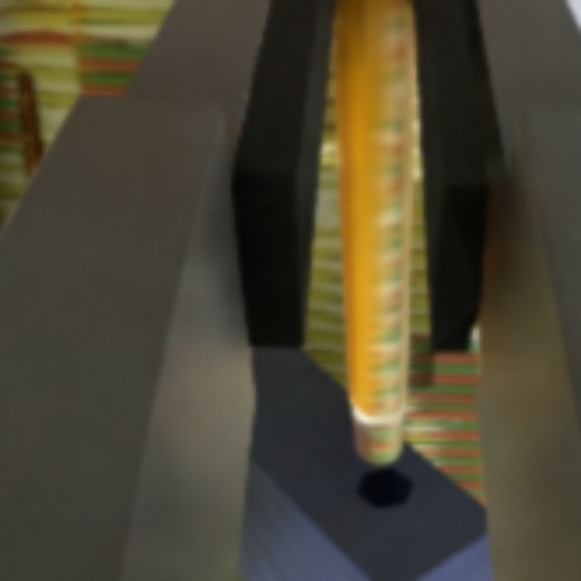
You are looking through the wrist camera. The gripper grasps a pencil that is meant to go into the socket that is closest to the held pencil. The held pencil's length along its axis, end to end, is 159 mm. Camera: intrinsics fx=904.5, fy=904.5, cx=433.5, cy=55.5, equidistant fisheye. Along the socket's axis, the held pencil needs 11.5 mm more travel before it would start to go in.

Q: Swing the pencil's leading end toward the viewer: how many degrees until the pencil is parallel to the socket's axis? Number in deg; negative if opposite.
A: 12

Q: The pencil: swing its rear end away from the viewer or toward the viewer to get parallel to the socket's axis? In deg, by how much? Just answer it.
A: away, 12°

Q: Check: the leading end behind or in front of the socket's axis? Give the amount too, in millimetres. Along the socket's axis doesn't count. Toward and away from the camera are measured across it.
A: in front, 2 mm

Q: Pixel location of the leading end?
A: (379, 447)

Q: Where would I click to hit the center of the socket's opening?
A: (384, 487)

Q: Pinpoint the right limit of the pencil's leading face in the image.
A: (402, 447)

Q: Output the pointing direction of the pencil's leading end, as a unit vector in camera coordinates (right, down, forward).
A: [-0.04, 0.83, 0.55]

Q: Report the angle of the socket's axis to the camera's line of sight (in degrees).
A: 41°

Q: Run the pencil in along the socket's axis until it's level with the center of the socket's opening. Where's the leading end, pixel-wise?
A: (380, 497)

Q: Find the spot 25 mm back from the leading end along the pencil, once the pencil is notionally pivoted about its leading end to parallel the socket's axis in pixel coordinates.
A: (377, 316)
